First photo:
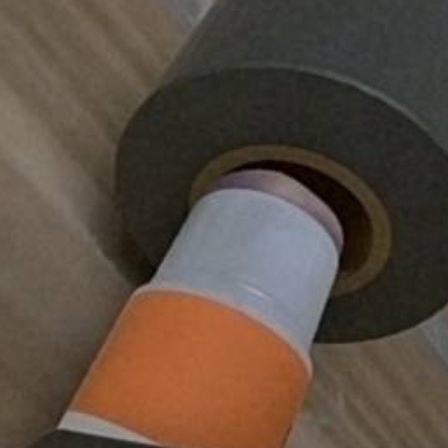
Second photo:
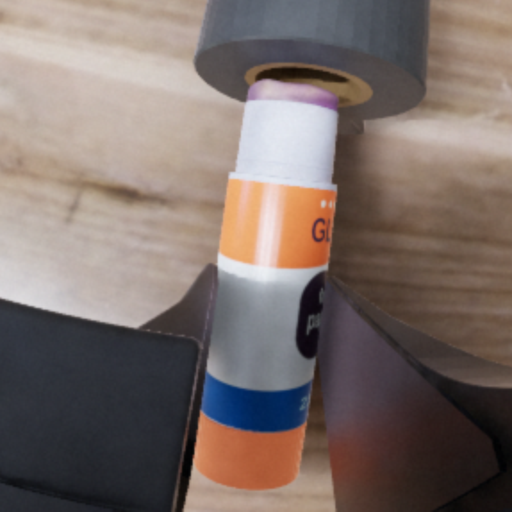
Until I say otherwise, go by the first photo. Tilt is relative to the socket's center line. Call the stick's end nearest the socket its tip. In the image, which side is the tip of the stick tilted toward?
Right
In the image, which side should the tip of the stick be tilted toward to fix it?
Left
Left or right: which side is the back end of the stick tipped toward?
Left
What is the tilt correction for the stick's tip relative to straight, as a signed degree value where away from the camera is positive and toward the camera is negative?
+7°
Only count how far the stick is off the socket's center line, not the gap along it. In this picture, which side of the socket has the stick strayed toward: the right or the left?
It has strayed toward the left.
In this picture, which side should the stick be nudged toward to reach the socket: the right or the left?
It should be nudged toward the right.
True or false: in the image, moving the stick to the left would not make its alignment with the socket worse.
False
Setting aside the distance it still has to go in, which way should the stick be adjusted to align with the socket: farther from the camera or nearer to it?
Farther
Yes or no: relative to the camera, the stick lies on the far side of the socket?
No
